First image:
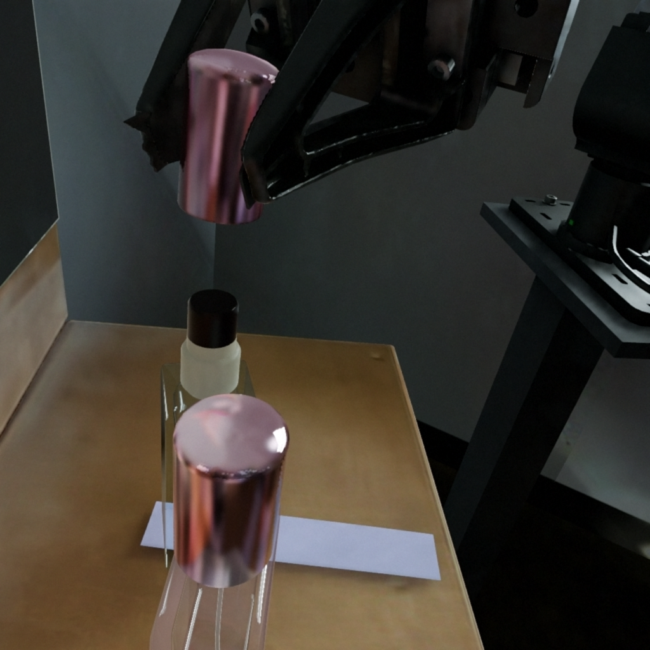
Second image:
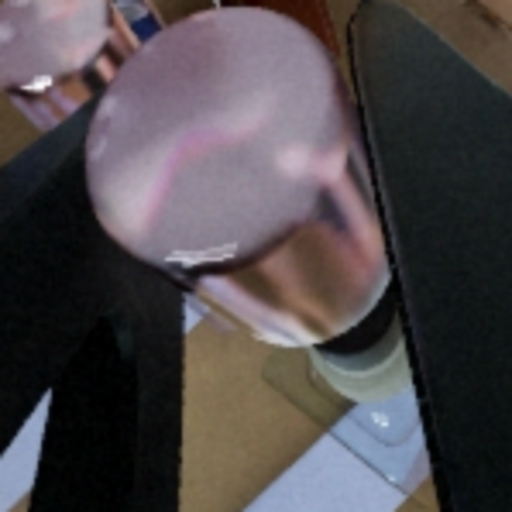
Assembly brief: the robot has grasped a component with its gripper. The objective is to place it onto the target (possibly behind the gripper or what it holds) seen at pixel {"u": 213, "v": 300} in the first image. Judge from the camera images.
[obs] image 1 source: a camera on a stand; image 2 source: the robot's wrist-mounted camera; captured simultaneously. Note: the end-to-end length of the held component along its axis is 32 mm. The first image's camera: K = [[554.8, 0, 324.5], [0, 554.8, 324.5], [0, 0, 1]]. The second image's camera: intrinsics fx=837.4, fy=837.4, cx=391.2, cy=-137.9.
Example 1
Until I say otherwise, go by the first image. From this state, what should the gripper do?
Tilt the component's rear end 3° to the left, pivoting on its bottom. Then slide it straight on.
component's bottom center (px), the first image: [220, 206]
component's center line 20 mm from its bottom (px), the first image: [230, 116]
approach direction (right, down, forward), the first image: [-0.15, 0.83, 0.54]
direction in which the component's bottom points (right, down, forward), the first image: [-0.20, 0.82, 0.53]
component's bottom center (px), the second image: [303, 235]
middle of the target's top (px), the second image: [346, 296]
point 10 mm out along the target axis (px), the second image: [334, 274]
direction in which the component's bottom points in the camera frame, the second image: [0.13, 0.61, 0.78]
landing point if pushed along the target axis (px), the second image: [339, 296]
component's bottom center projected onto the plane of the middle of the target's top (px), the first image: [216, 302]
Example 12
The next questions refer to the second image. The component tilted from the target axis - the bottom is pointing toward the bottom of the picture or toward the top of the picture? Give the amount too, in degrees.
up, 2°
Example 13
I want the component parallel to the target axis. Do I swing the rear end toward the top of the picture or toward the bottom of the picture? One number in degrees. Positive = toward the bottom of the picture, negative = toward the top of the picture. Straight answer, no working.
-2
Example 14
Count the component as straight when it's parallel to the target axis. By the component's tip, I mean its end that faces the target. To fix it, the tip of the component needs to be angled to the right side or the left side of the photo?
It needs to be angled to the left side.
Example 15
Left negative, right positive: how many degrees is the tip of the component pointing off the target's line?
2°
